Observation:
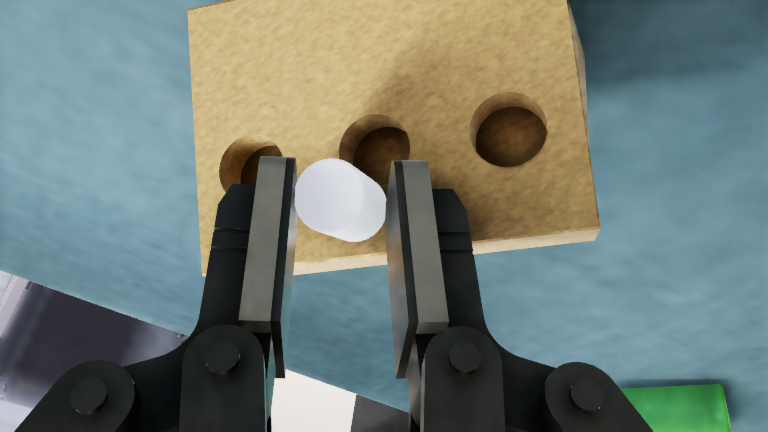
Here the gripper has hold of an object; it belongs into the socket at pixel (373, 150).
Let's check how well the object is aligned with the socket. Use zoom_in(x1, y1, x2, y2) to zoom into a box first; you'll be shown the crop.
zoom_in(180, 40, 520, 380)
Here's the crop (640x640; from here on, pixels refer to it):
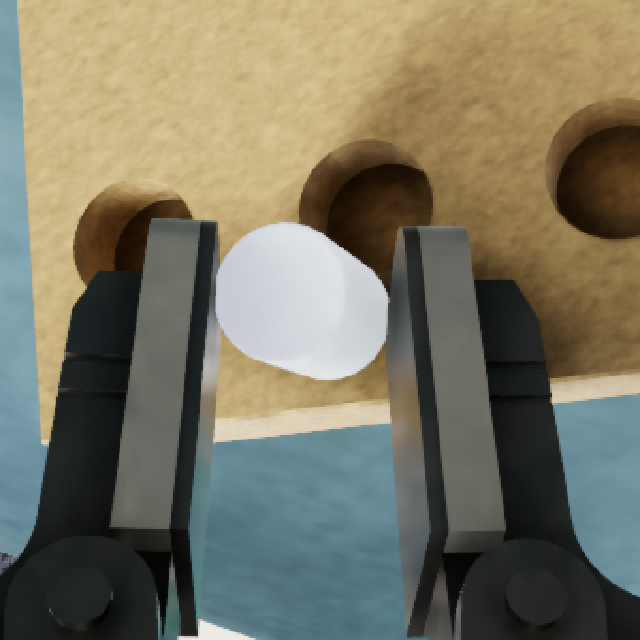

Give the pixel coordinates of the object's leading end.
(330, 317)

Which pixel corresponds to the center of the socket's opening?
(365, 207)

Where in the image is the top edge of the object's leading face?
(330, 255)

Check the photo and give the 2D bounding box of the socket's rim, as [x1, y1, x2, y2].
[299, 139, 432, 275]

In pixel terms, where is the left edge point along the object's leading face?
(270, 319)

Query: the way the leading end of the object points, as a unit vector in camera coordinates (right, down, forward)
[0.24, 0.13, 0.96]

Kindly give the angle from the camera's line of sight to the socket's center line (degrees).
20°

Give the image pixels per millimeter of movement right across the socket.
8.1

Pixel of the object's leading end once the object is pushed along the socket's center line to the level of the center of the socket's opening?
(335, 320)

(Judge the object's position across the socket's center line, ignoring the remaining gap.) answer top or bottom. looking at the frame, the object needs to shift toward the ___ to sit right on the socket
top
